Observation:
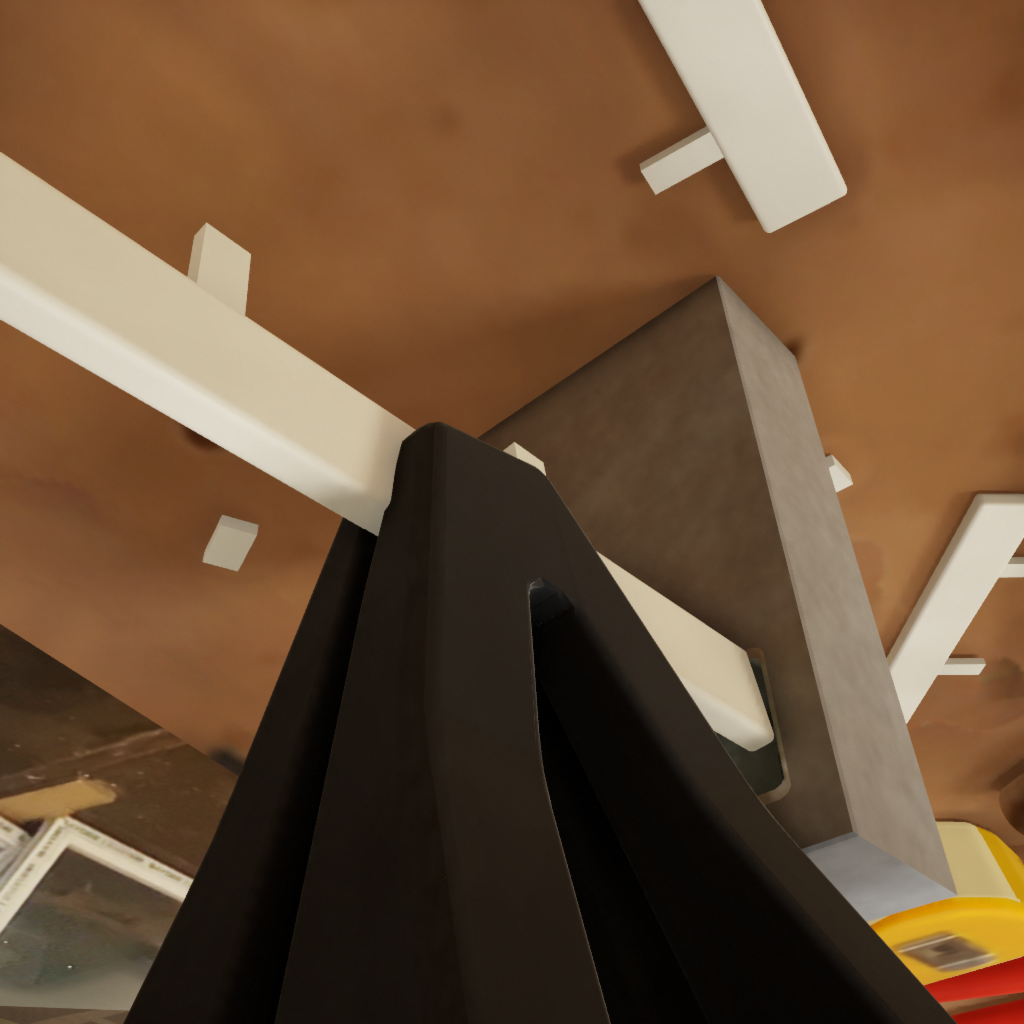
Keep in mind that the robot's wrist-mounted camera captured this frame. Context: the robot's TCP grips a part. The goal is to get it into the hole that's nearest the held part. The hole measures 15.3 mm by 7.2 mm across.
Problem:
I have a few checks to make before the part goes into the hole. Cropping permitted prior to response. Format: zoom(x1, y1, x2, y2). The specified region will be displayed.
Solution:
zoom(520, 520, 870, 870)
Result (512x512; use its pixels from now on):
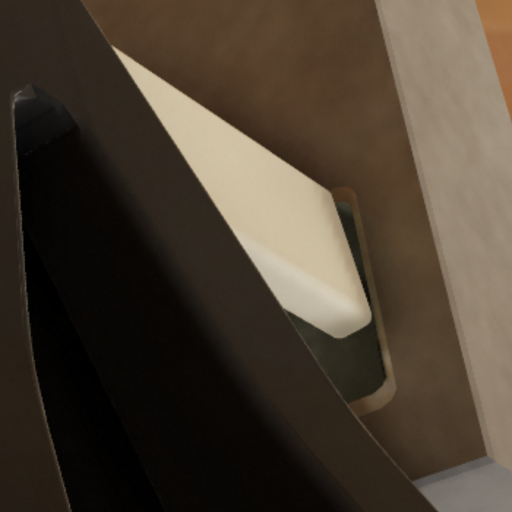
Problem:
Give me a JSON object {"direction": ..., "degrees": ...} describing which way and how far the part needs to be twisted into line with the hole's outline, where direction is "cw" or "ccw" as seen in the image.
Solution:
{"direction": "cw", "degrees": 6}
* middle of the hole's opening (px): [325, 305]
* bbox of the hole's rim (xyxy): [269, 196, 389, 421]
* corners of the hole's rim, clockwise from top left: [269, 232], [349, 196], [389, 387], [300, 421]
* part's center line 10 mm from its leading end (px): [254, 214]
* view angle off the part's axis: 39 deg
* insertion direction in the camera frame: [0.67, 0.47, 0.57]
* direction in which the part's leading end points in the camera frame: [0.68, 0.45, 0.57]
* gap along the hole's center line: 0.1 cm
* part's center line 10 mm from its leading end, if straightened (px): [256, 211]
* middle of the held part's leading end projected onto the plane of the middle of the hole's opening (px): [343, 270]
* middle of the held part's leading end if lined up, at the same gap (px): [318, 300]
